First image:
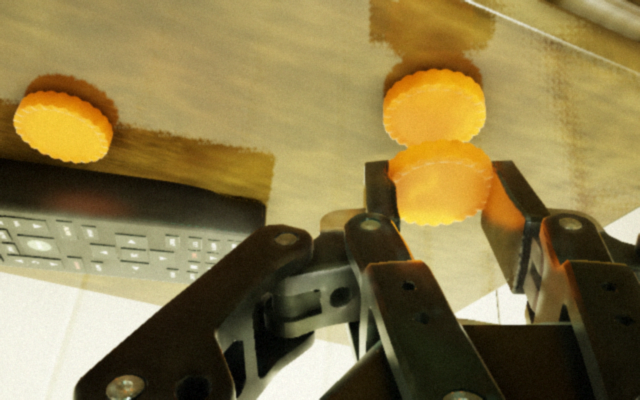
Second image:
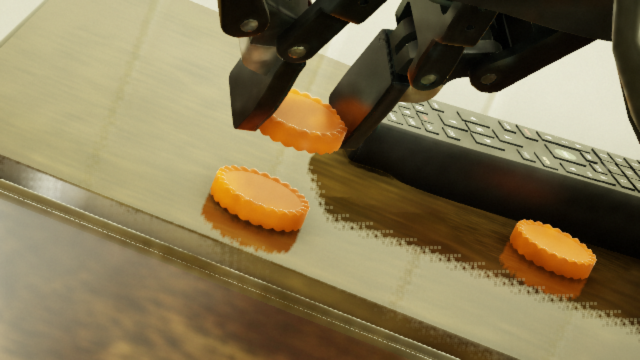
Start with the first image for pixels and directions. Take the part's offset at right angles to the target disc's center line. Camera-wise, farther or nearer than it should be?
Nearer
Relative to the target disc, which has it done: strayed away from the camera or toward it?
toward
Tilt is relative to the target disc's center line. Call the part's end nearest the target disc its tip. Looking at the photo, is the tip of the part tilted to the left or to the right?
To the left.
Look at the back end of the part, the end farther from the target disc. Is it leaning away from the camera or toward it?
Toward it
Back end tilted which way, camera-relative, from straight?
Toward the camera.
